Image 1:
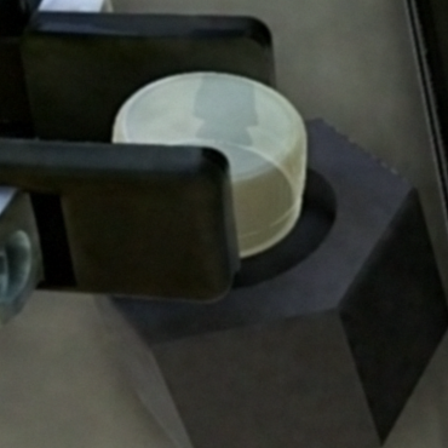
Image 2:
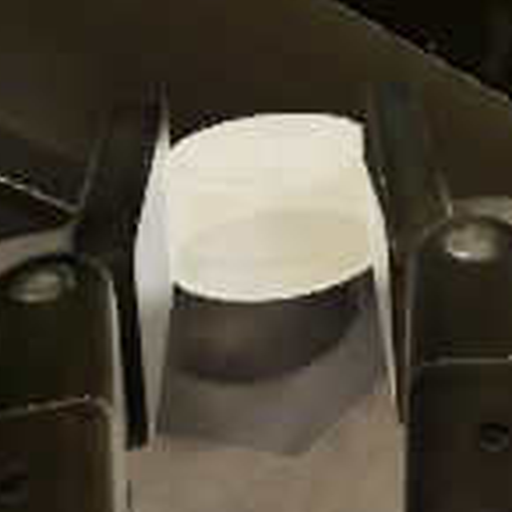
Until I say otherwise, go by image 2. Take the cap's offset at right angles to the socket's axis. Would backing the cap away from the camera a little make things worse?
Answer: No
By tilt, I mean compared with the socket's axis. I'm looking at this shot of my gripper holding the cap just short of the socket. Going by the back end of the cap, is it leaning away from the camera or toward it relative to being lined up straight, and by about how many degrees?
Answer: Away from the camera, 19°
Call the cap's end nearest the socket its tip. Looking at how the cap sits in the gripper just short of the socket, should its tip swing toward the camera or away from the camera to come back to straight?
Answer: Its tip should swing 19° away from the camera.
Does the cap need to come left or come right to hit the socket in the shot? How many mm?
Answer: Left, 3 mm
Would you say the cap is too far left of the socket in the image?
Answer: No
